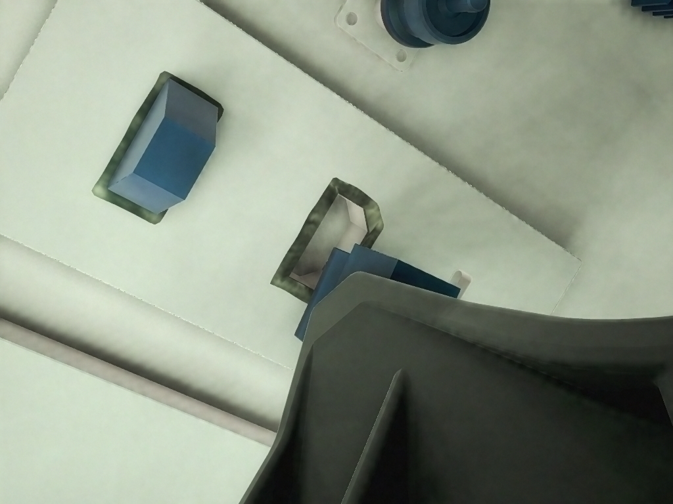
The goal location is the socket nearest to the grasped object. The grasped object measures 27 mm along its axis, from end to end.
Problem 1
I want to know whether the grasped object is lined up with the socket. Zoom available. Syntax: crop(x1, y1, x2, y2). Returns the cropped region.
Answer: crop(140, 130, 440, 430)
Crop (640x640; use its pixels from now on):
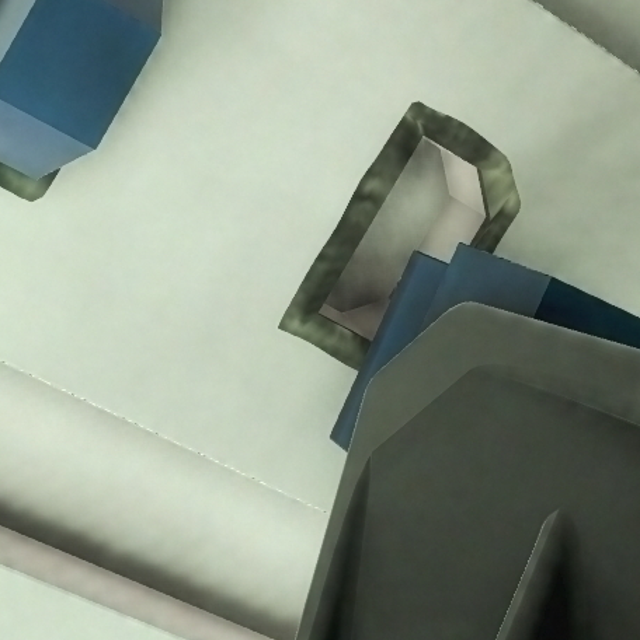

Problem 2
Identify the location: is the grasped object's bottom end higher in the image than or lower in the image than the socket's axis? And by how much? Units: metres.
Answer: Lower, 0.0075 m

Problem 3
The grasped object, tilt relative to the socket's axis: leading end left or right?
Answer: Left

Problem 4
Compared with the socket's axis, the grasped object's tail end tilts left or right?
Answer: Right

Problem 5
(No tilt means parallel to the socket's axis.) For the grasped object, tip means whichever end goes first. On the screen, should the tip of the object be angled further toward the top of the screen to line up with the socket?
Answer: Yes

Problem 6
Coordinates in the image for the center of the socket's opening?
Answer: [414, 250]

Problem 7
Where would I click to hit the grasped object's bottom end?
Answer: [415, 362]

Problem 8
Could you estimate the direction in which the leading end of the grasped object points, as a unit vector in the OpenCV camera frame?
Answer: [-0.38, -0.16, 0.91]

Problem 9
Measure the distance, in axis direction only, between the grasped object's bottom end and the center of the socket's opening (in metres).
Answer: 0.0085 m

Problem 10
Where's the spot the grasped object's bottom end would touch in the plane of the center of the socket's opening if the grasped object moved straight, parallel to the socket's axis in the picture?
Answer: [383, 332]
